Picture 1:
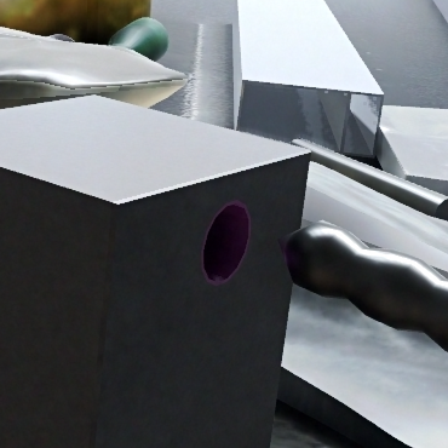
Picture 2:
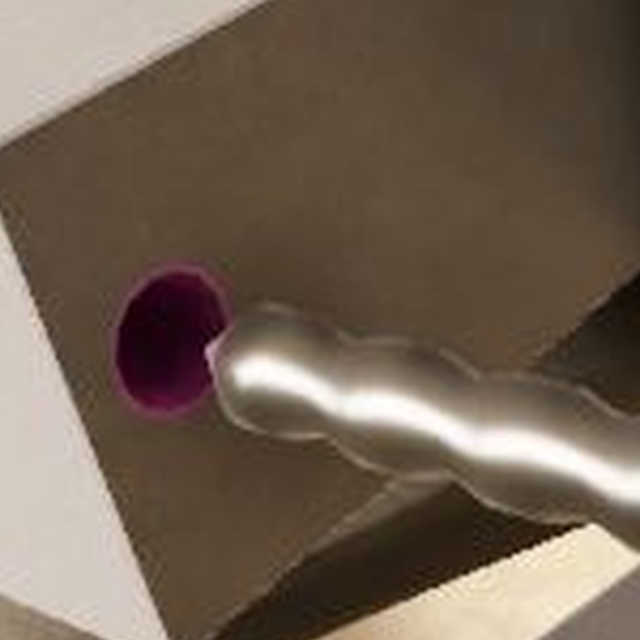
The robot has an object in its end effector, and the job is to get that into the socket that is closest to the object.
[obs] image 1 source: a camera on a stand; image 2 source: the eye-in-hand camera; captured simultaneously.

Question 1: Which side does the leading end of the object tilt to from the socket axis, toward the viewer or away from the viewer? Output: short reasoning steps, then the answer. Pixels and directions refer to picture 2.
If it were straight, the object would be seen about 43° from end-on
It's seen about 49° from end-on
Its tail end leans 49 - 43 = 6° away from the viewer, so its leading end points toward the viewer
=> toward

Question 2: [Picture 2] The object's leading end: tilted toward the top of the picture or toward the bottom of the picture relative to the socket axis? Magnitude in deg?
up, 1°

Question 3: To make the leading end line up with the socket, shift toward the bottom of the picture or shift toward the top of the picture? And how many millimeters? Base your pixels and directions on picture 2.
down, 0.1 mm

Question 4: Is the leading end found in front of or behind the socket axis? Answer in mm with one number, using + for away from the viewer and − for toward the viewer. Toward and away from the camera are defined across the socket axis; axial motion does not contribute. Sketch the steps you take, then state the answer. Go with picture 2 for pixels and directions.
Picture 2: leading end at (204, 349), socket at (173, 342)
Picture 1: leading end at (277, 239), socket at (226, 243)
Let g be the gap along the axis, d the offset away from picture 2's camera, and s the offset downward in picture 2
s ≈ -0.1 mm
In picture 2 it looks 2.5 mm out along the axis: 0.67 g + 0.74 d = 2.5
In picture 1 it looks 6.8 mm out along the axis: 0.87 g - 0.18 d - 0.46 s = 6.8
Solving: g = 7.1 mm, d = -3.1 mm
=> -3.1
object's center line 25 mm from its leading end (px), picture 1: (429, 303)
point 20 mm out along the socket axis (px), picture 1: (347, 281)
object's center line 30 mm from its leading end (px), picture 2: (513, 440)
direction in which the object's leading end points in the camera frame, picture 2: [-0.84, -0.25, 0.48]
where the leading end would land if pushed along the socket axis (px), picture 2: (146, 333)
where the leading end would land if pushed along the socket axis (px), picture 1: (236, 226)

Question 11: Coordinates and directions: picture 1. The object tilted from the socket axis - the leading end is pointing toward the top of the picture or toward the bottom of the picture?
up
